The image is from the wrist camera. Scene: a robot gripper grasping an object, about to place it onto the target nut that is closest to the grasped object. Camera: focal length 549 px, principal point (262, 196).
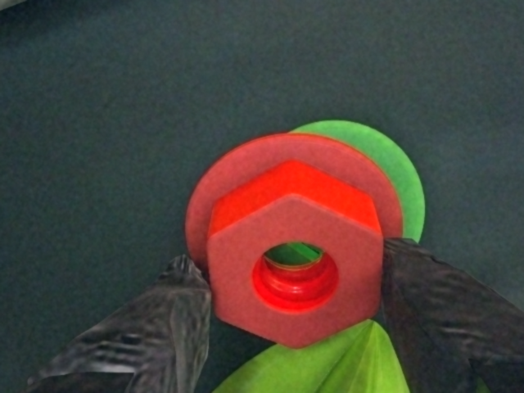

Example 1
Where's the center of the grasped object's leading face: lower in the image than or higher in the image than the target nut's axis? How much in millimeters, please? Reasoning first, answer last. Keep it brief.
Leading end at (293, 230), target nut at (333, 212)
Gap along the axis ≈ 14.9 mm
Pushed straight on, it lands at (291, 215)
Its miss has a component of 2.6 px down in the image
Scale that way ≈ 5.24 px/mm
Offset = 2.6 / 5.24 = 0.5 mm
Final answer: Lower, 0.5 mm

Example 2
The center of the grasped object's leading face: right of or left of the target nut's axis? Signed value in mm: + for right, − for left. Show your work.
Leading end at (293, 230), target nut at (333, 212)
Gap along the axis ≈ 14.9 mm
Pushed straight on, it lands at (291, 215)
Its miss has a component of 41.5 px left
Scale that way ≈ 5.32 px/mm
Offset = 41.5 / 5.32 = 7.8 mm
Final answer: -7.8

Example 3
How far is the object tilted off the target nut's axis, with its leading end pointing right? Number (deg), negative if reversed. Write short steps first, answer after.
Leading end at (293, 230)
10 mm back along its center line: (294, 266)
If it were straight, that would be at (294, 243)
The difference has a component of 0.7 px right
At about 6.9 px/mm, that's 0.7 / 6.9 = 0.1 mm
Its tail end leans asin(0.1 / 10) = 1° that way, so its leading end points left
Final answer: -1

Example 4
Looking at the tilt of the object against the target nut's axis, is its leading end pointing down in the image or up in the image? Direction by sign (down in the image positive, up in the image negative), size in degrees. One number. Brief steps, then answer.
Leading end at (293, 230)
10 mm back along its center line: (294, 266)
If it were straight, that would be at (294, 243)
The difference has a component of 24.3 px down in the image
At about 6.74 px/mm, that's 24.3 / 6.74 = 3.6 mm
Its tail end leans asin(3.6 / 10) = 21° that way, so its leading end points up in the image
Final answer: -21

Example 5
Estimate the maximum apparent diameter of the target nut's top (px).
185 px

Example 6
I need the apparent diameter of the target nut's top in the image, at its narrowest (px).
179 px

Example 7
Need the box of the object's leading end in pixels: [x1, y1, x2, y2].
[186, 130, 401, 312]

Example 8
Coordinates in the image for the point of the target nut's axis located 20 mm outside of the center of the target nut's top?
(345, 233)
